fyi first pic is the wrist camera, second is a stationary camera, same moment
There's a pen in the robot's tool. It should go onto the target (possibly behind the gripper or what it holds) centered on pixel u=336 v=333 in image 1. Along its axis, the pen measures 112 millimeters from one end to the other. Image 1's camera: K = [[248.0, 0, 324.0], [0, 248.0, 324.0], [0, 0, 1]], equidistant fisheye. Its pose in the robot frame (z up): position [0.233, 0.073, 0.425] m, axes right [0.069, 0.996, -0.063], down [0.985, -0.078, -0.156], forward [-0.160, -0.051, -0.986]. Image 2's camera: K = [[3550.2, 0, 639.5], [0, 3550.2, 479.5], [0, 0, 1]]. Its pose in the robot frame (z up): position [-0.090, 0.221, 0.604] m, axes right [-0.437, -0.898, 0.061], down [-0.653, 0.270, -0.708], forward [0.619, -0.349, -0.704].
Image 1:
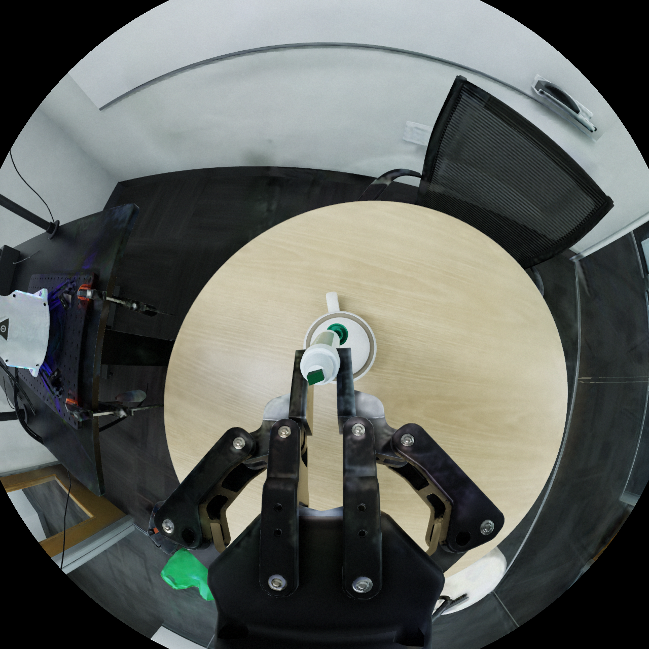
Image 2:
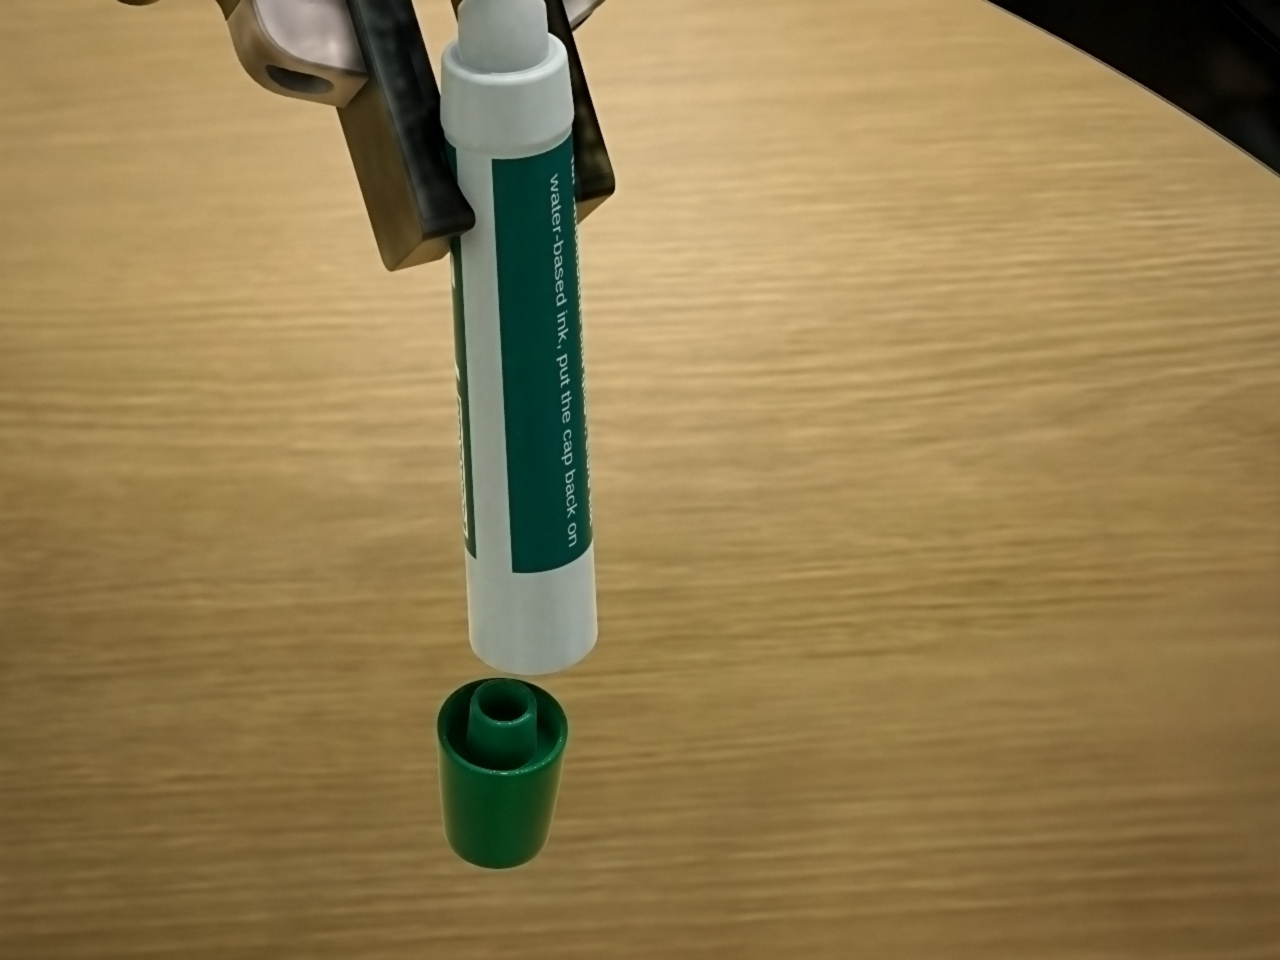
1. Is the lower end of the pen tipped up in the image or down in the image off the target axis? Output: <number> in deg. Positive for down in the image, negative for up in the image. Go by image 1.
-12
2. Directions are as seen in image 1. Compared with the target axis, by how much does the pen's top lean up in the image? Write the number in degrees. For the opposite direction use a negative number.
-12
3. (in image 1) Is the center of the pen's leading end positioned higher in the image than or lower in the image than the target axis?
lower
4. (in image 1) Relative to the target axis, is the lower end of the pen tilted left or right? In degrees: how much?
0°
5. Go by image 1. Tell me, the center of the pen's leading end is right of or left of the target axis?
left
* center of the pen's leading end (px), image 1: (328, 341)
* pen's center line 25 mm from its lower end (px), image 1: (326, 345)
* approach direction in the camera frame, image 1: [0.06, 0.16, 0.99]
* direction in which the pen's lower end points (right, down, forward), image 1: [0.05, -0.05, 1.00]
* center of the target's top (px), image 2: (503, 701)
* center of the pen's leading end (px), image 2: (533, 638)
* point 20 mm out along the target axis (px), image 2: (508, 604)
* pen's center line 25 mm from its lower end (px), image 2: (526, 493)
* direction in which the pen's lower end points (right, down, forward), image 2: [0.02, 0.83, 0.56]
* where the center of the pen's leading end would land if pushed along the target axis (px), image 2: (532, 658)
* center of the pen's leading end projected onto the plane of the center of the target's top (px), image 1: (328, 341)
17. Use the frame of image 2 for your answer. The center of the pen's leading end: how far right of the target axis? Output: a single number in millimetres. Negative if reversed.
3.8
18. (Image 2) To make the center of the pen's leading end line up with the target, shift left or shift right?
left
